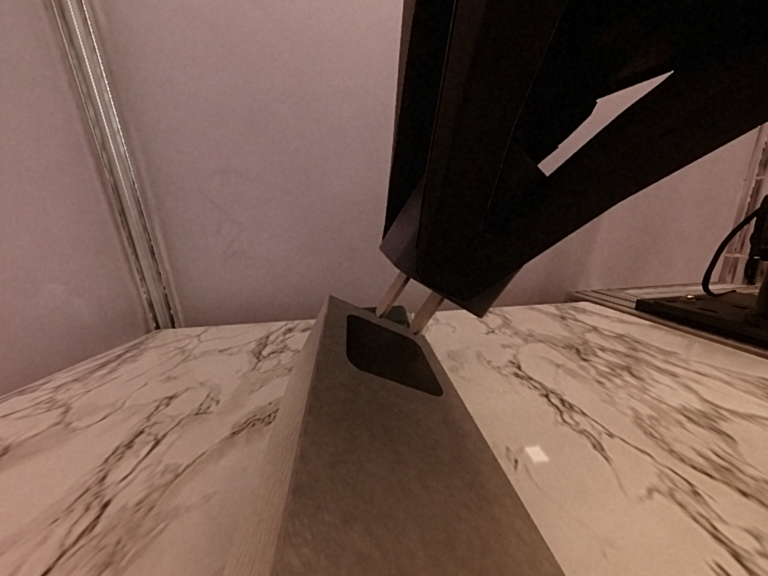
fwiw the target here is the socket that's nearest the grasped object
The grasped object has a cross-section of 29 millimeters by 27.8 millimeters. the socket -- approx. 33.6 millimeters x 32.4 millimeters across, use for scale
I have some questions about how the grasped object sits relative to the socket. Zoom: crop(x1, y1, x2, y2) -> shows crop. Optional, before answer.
crop(230, 260, 480, 510)
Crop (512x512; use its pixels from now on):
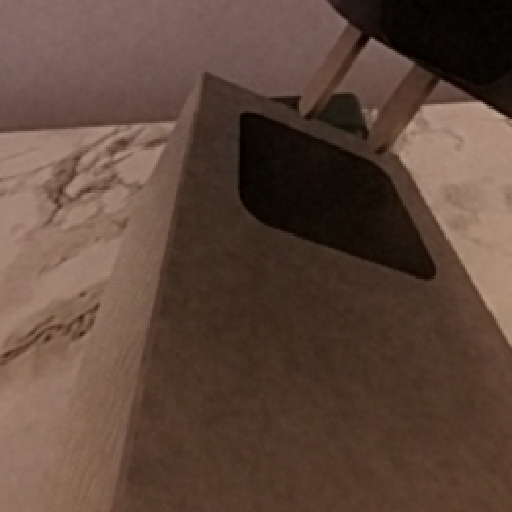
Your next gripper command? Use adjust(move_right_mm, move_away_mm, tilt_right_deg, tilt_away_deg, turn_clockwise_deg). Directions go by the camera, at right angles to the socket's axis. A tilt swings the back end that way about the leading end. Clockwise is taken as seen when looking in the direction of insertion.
adjust(3.1, 7.5, -3, -2, 3)
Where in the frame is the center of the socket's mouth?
(329, 184)
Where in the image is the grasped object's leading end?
(339, 131)
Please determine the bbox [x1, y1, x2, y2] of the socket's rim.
[238, 105, 447, 288]
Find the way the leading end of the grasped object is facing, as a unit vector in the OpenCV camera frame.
[-0.53, 0.82, 0.20]
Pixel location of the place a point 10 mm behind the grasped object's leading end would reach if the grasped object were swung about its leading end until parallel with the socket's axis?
(373, 75)
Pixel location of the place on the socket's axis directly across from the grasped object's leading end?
(364, 129)
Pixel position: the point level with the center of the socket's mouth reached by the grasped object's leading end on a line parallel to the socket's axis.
(302, 192)
